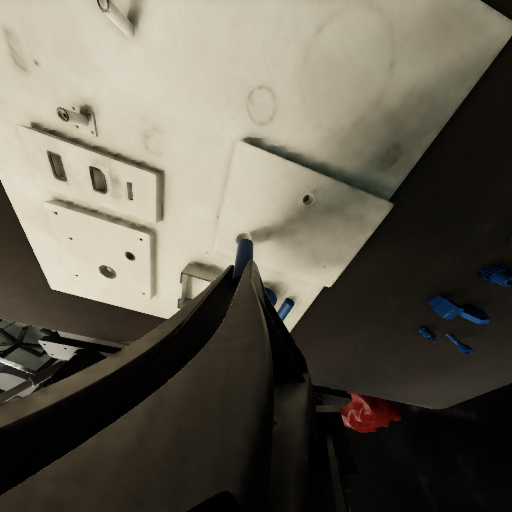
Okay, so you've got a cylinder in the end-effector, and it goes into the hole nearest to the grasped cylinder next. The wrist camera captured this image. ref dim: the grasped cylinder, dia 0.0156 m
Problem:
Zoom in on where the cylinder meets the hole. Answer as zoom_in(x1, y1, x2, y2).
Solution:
zoom_in(200, 200, 300, 300)
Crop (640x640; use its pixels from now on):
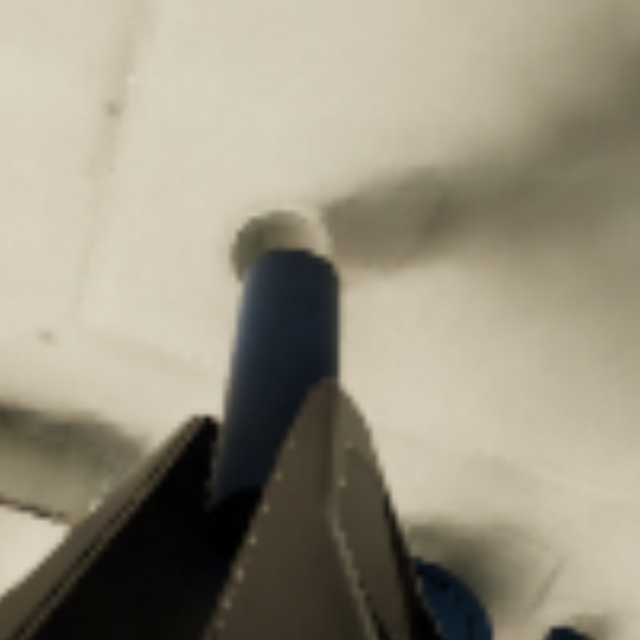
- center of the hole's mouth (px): [282, 259]
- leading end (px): [292, 287]
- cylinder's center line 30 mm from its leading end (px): [280, 421]
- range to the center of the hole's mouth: 16.1 cm
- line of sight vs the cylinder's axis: 36 degrees
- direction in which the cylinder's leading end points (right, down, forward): [0.00, -0.64, 0.77]
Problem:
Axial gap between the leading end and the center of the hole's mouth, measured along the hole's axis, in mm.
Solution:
Can't tell exactly from this far: probably 8 to 25 mm. A closer look would settle it.
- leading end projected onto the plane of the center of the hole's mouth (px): [301, 253]
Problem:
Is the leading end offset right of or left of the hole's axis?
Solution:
right
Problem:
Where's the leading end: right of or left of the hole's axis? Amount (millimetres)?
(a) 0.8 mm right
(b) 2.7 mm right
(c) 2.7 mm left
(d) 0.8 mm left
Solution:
b
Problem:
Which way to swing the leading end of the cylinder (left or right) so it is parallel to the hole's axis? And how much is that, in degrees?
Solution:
right, 6 degrees
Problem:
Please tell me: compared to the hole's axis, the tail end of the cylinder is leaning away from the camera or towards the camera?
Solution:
away
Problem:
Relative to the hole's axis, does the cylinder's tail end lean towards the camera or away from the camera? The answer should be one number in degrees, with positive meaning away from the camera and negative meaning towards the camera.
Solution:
9
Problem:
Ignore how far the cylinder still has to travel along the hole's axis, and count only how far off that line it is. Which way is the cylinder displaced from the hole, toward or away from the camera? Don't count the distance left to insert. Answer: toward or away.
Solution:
toward
